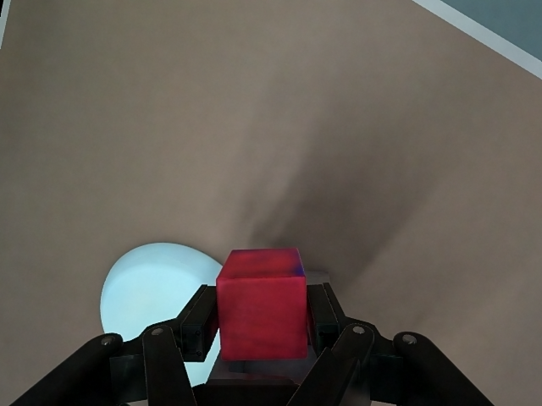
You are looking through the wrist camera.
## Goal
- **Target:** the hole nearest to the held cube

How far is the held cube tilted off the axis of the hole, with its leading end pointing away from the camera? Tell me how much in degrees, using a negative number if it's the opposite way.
-5.3

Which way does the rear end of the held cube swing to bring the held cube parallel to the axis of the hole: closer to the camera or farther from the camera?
Closer

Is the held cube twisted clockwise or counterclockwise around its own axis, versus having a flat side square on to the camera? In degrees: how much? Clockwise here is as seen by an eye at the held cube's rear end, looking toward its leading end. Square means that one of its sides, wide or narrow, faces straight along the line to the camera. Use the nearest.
Clockwise, 3.8 deg

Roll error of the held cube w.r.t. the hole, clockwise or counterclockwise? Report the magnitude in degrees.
Counterclockwise, 7.4 deg

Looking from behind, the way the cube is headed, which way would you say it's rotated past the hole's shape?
Counterclockwise.

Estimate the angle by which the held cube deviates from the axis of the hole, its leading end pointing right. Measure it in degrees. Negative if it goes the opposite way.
-1.2

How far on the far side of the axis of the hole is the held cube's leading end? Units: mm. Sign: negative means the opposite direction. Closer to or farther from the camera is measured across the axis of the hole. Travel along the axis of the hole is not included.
1

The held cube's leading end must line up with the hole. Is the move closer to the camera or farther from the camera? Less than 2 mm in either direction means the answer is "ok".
ok
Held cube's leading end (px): [265, 332]
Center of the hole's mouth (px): [278, 339]
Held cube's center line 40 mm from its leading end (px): [263, 274]
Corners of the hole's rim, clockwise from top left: [248, 311], [317, 314], [320, 379], [227, 371]
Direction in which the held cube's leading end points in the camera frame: [0.04, 0.99, 0.13]
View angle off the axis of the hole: 48.7 deg
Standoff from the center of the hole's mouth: 5 mm
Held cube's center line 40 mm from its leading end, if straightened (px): [262, 277]
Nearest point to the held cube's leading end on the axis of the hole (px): [277, 332]
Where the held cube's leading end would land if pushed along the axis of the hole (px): [266, 339]
